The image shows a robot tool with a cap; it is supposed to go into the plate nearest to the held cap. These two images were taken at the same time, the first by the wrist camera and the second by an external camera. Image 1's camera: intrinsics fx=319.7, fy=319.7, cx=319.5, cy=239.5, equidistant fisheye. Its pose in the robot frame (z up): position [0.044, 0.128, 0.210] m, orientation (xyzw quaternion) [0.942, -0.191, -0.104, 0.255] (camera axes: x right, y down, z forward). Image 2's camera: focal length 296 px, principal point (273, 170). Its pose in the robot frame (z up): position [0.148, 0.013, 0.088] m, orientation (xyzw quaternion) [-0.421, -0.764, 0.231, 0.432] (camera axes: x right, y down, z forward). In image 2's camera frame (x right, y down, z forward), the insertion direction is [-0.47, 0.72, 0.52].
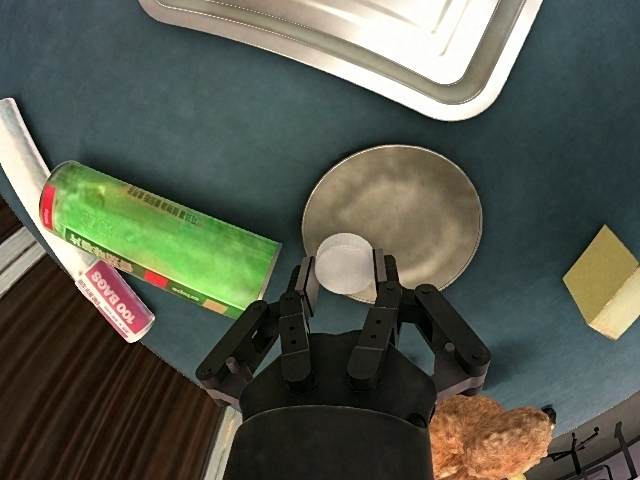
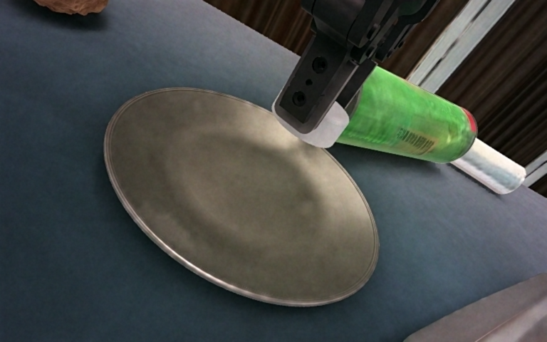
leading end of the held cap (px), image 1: (345, 257)
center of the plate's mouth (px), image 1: (394, 236)
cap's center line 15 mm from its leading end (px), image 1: (344, 270)
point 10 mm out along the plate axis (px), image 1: (395, 244)
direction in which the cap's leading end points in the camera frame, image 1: [0.11, -0.50, 0.86]
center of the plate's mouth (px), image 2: (263, 167)
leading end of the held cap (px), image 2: (302, 124)
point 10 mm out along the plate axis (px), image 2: (272, 151)
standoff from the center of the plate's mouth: 1.55 cm
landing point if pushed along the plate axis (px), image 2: (288, 145)
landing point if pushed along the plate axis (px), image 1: (346, 245)
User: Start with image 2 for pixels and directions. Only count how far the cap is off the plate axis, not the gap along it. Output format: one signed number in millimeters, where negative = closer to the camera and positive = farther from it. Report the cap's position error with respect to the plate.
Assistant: 35.1
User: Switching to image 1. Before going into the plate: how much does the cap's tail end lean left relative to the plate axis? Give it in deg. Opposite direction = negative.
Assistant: +1
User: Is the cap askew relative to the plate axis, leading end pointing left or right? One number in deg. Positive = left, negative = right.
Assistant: -1
